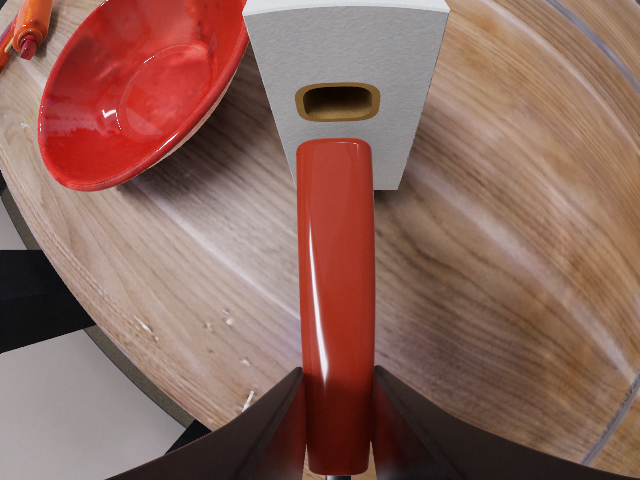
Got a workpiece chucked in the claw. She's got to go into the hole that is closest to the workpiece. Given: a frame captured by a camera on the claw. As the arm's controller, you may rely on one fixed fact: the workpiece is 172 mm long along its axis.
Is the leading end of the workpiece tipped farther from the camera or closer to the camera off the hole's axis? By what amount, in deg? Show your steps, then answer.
If it were straight, the workpiece would be seen about 53° from end-on
It's seen about 59° from end-on
Its tail end leans 59 - 53 = 6° farther from the camera, so its leading end points closer to the camera
Final answer: Closer, 6 degrees
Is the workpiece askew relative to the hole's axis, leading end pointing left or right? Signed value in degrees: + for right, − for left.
-1
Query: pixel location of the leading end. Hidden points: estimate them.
(333,144)
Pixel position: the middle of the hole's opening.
(337,103)
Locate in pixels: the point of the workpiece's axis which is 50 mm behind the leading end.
(338,334)
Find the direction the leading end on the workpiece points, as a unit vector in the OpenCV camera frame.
[-0.01, -0.98, 0.21]
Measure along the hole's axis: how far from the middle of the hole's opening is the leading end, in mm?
15.9 mm
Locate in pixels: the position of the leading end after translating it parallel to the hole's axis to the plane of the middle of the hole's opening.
(332,103)
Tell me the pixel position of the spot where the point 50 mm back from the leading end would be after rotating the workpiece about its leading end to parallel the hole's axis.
(335,335)
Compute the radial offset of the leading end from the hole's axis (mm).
1.6 mm
